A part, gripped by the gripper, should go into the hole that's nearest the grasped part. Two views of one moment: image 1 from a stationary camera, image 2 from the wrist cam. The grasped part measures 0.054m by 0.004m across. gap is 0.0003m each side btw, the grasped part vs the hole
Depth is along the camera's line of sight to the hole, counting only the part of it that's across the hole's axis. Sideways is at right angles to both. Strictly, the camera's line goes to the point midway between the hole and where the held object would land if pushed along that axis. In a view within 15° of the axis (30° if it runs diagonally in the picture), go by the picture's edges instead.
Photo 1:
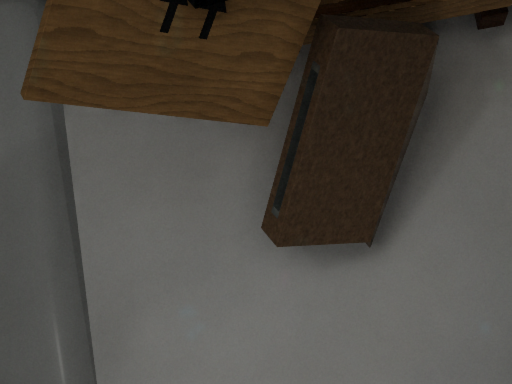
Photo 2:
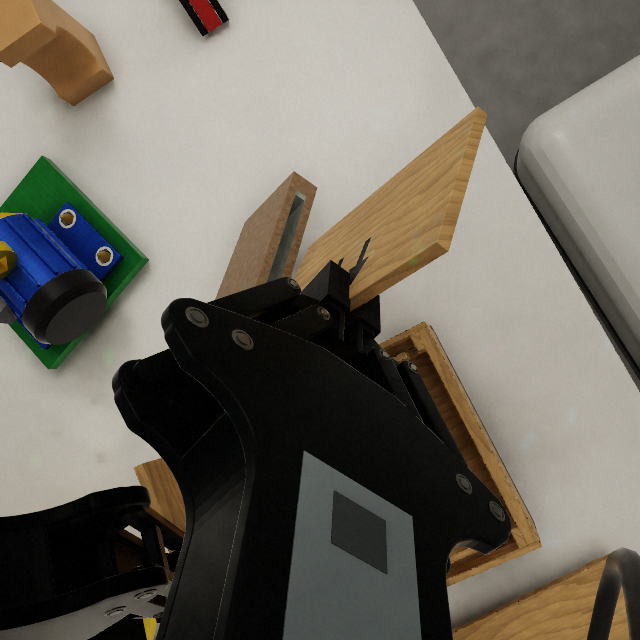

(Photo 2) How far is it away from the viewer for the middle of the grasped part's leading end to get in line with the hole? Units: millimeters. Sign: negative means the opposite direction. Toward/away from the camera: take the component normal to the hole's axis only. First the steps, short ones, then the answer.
Photo 2: leading end at (289, 301), hole at (285, 243)
Photo 1: leading end at (293, 57), hole at (294, 142)
Let g be the gap along the axis, d the offset away from photo 2's camera, and s the offset downward in photo 2
s ≈ 17.5 mm
In photo 2 it looks -13.2 mm out along the axis: 0.73 g + 0.68 d - 0.03 s = -13.2
In photo 1 it looks -29.1 mm across the axis (down is positive): 0.63 d - 0.78 s = -29.1
Solving: g = 5.5 mm, d = -24.5 mm
Answer: 24.5
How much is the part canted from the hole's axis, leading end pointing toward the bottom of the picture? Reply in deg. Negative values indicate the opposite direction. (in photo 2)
-1
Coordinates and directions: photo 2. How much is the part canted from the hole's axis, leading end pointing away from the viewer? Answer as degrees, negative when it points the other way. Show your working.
Leading end at (289, 301)
50 mm back along its center line: (371, 240)
If it were straight, that would be at (377, 231)
The difference has a component of 10.0 px toward the viewer
At about 1.98 px/mm, that's 10.0 / 1.98 = 5.1 mm
Its tail end leans asin(5.1 / 50) = 6° that way, so its leading end points away from the viewer
Answer: 6
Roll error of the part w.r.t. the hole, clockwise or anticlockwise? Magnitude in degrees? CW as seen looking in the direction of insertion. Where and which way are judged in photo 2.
5° clockwise
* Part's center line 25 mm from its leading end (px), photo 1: (232, 47)
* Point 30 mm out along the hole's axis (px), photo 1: (219, 141)
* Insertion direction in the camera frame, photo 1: [0.87, -0.02, 0.49]
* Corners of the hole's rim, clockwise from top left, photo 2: (295, 194), (304, 200), (274, 298), (263, 292)
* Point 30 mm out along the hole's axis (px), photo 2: (330, 202)
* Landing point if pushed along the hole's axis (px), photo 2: (280, 308)
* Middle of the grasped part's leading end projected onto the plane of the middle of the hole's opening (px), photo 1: (308, 57)
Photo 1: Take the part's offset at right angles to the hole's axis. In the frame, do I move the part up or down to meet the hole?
down
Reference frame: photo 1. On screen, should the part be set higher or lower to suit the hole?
lower
